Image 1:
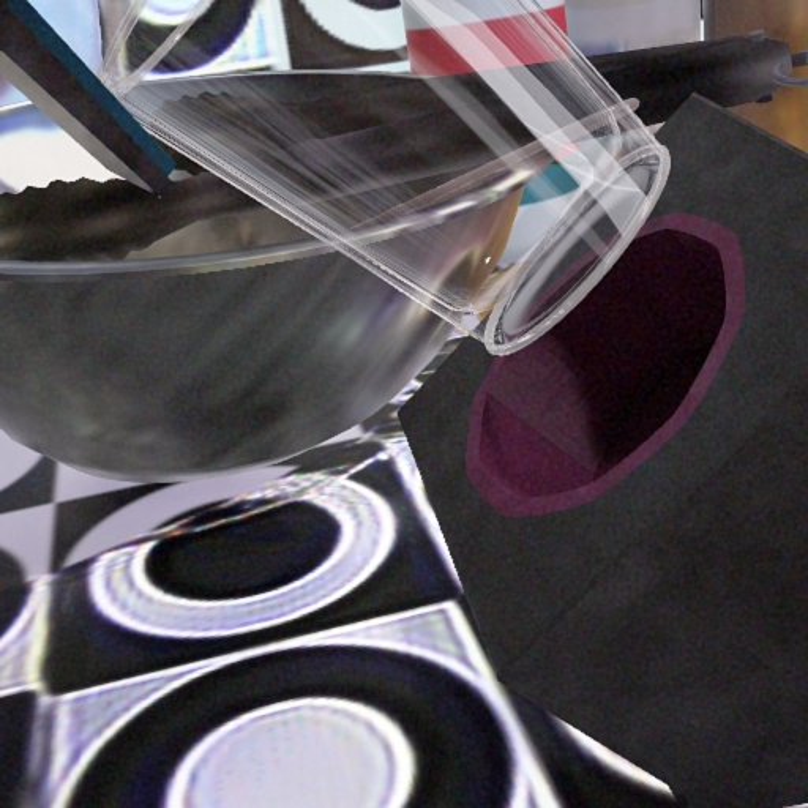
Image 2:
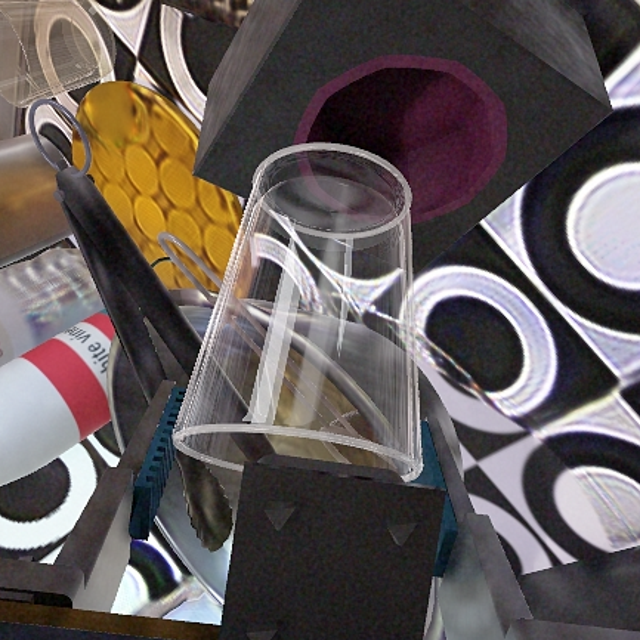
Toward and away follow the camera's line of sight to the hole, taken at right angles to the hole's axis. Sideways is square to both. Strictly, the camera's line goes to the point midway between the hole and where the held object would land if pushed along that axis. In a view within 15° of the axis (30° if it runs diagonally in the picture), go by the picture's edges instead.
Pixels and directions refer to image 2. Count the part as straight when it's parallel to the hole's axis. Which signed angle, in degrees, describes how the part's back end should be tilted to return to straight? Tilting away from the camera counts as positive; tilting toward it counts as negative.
-12°

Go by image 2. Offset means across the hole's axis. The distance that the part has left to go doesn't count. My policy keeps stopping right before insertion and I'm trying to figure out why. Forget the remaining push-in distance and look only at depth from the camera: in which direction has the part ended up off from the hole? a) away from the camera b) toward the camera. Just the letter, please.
a

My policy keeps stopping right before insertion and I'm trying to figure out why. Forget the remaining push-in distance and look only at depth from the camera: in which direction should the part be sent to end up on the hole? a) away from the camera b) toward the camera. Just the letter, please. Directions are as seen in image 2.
b

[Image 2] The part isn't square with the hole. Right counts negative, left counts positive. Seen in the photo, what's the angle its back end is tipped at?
6°

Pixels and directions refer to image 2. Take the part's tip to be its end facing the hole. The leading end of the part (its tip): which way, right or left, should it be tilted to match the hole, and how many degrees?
Left, 6°

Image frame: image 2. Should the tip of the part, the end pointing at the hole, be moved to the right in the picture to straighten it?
No

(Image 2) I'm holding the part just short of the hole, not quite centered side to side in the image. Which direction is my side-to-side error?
Leftward.

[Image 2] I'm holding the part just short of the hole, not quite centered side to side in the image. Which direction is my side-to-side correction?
Rightward.
